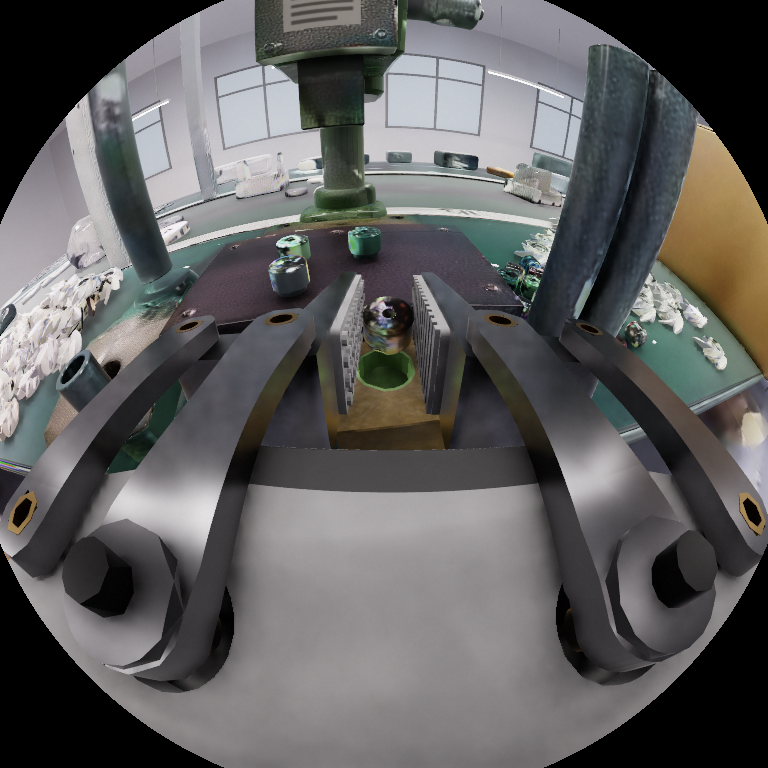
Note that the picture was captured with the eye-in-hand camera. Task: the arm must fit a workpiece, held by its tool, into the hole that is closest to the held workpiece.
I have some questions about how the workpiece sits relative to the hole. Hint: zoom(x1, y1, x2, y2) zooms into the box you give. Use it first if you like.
zoom(310, 270, 460, 420)
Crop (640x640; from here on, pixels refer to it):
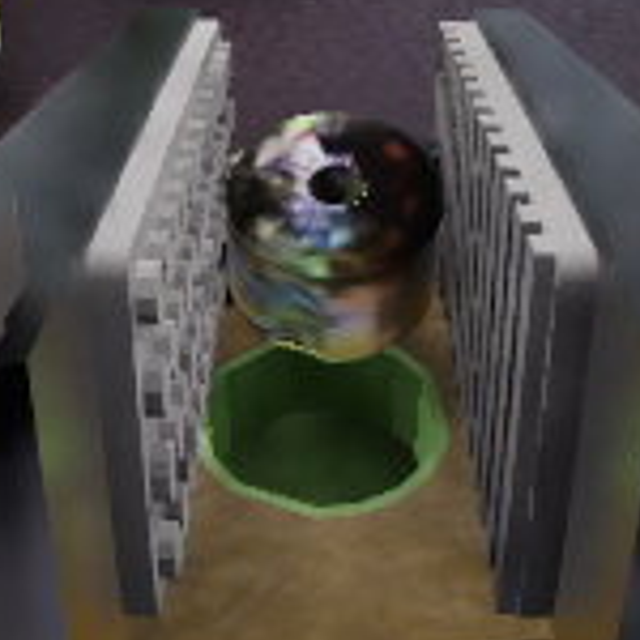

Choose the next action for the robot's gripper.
Swing the workpiece's tail end 12 degrees farther from the camera, pivoting on its leading end. Move the workpiece 0.9 mm left and 10.5 mm closer to the camera. Then guide it straight in.

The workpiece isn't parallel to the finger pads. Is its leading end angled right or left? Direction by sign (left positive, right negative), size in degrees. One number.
0
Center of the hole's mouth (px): (321,416)
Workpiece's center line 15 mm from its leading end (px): (334,197)
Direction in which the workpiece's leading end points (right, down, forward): [0.00, 0.47, 0.88]
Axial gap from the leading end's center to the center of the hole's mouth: 4.2 mm
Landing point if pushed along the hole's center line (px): (332,337)
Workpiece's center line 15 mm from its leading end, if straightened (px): (335,173)
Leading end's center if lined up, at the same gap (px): (321,383)
